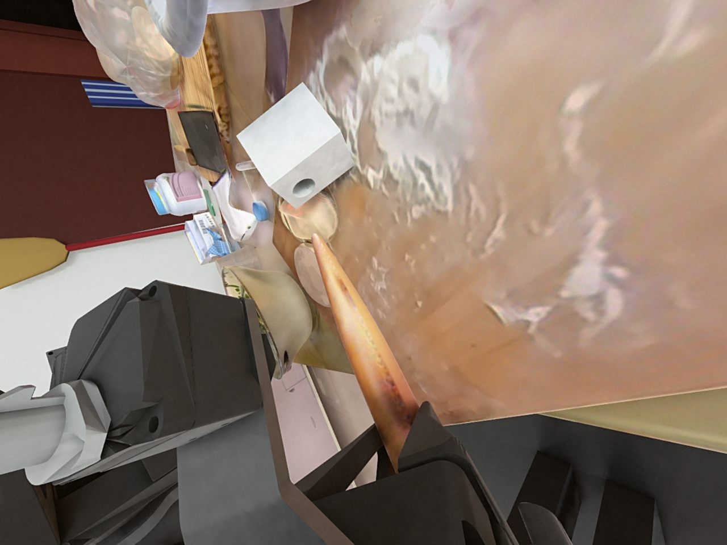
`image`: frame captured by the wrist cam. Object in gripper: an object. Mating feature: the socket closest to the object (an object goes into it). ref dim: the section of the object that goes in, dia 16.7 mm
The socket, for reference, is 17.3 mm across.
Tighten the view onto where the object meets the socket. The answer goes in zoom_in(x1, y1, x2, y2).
zoom_in(240, 170, 390, 320)
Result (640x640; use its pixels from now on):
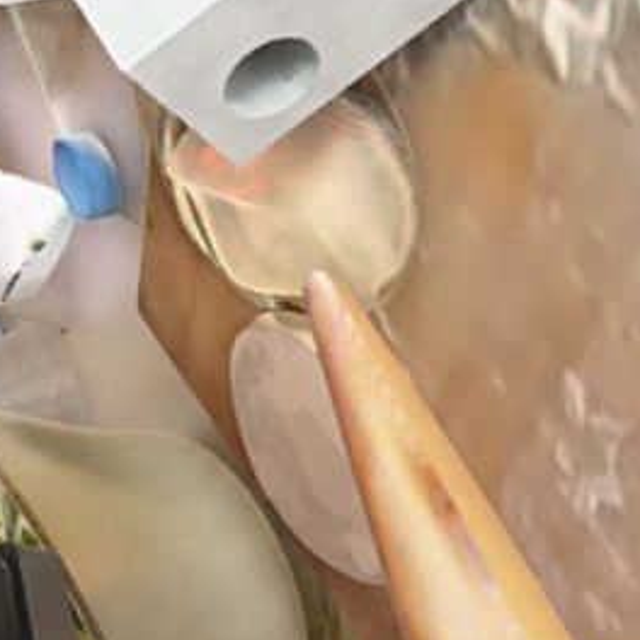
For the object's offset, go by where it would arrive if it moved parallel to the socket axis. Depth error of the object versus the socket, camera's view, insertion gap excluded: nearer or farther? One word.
nearer
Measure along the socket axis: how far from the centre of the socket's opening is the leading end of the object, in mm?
34.4 mm
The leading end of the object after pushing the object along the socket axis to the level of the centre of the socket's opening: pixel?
(208, 112)
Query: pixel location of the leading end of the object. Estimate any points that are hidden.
(316, 275)
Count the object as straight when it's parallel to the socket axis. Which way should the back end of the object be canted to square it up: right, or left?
It should be canted right.
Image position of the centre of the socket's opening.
(272, 79)
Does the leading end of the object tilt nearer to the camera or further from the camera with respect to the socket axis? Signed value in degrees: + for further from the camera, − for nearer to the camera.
-0.7
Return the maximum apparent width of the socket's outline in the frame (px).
106 px
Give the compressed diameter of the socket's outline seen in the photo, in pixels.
67 px
